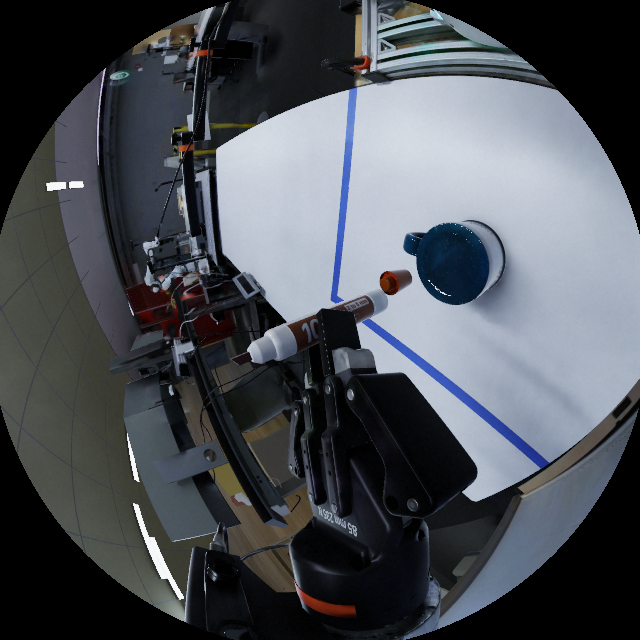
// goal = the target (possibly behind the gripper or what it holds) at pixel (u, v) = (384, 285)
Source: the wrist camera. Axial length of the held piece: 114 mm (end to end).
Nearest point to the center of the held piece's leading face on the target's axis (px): (381, 286)
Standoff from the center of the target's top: 3.4 mm
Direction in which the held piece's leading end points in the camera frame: [0.76, -0.31, 0.57]
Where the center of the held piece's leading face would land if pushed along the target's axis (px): (381, 299)
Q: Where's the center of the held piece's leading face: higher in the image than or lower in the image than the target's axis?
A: Lower
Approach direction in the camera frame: [0.81, -0.31, 0.50]
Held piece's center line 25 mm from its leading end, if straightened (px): (354, 309)
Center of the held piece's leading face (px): (378, 300)
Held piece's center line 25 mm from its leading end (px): (357, 309)
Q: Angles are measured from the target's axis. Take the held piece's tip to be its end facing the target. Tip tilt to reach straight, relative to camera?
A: 5.3° toward the camera.
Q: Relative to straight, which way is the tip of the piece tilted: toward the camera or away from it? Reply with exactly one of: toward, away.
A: away
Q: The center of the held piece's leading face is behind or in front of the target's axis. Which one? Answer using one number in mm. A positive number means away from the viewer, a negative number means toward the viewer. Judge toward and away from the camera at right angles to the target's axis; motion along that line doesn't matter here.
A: 8.0
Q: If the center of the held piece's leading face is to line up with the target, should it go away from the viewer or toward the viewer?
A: Toward
